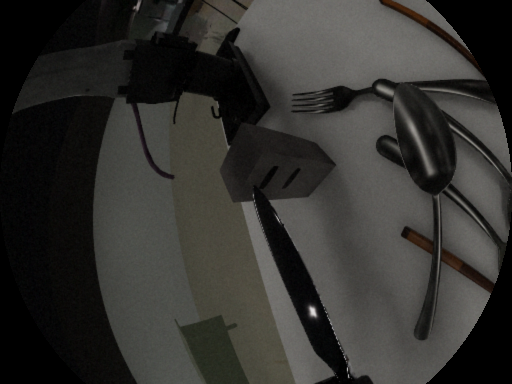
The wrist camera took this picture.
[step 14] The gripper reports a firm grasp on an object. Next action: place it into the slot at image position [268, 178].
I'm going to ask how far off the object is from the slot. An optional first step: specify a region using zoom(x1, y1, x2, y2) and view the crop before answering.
zoom(170, 150, 320, 300)
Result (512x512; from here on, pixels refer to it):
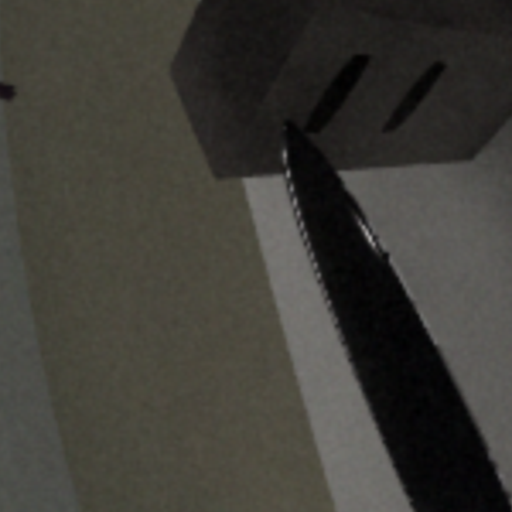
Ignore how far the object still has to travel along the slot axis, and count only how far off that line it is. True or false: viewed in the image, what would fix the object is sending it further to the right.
True
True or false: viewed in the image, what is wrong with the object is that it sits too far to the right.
False
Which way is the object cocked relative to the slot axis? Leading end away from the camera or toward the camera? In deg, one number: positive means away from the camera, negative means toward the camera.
4
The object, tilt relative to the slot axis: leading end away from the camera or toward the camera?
Away
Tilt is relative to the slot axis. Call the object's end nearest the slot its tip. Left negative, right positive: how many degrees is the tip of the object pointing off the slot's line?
3°
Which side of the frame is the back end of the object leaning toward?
Left
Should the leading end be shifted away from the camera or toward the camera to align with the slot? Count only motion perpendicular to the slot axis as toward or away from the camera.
Away
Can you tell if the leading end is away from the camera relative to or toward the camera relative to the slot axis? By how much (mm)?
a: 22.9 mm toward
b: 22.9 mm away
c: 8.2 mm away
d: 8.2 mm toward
d
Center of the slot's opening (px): (335, 95)
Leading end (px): (284, 125)
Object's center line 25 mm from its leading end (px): (340, 244)
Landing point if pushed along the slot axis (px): (272, 104)
